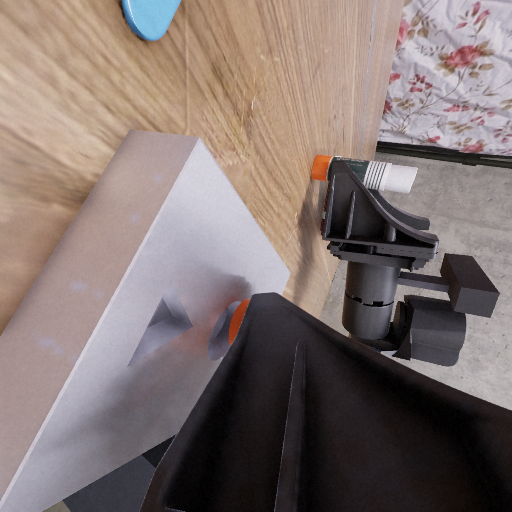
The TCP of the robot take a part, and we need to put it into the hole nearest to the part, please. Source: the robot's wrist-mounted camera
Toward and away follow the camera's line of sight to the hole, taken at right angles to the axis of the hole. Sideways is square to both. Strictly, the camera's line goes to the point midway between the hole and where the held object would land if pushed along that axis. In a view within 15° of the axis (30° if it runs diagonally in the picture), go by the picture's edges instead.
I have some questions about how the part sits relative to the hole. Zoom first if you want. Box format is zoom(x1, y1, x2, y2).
zoom(130, 230, 290, 390)
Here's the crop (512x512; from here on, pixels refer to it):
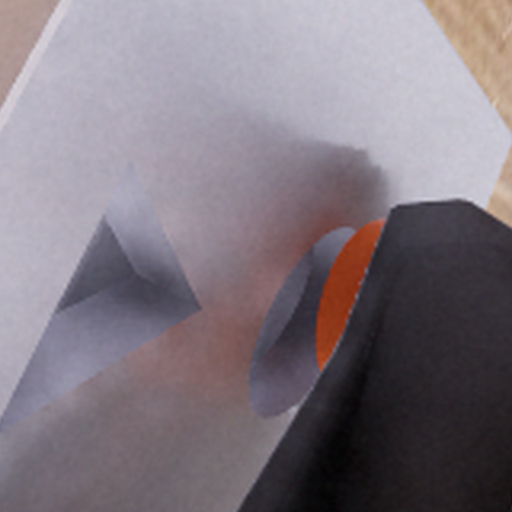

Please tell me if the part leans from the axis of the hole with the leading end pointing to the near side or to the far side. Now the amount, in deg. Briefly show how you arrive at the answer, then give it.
Leading end at [369, 306]
10 mm back along its center line: [425, 321]
If it were straight, that would be at [426, 334]
The difference has a component of 3.7 px to the near side
At about 1.85 px/mm, that's 3.7 / 1.85 = 2.0 mm
Its rear end leans asin(2.0 / 10) = 12° that way, so its leading end points to the far side
So: Far side, 12 degrees

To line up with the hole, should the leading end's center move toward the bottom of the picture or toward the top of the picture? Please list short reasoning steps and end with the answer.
Leading end at [369, 306], hole at [312, 320]
Gap along the axis ≈ 7.8 mm
Pushed straight in, it lands at [328, 286]
Its miss has a component of 37.8 px toward the top of the picture
Scale that way ≈ 6.62 px/mm
Offset = 37.8 / 6.62 = 5.7 mm
So: Down

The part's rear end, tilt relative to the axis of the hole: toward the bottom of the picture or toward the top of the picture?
Up

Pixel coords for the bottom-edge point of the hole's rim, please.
[265, 418]

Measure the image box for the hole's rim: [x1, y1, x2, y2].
[248, 227, 365, 418]

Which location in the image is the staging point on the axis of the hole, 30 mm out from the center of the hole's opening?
[486, 409]

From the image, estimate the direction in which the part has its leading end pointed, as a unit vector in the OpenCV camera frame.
[-0.85, -0.07, 0.52]
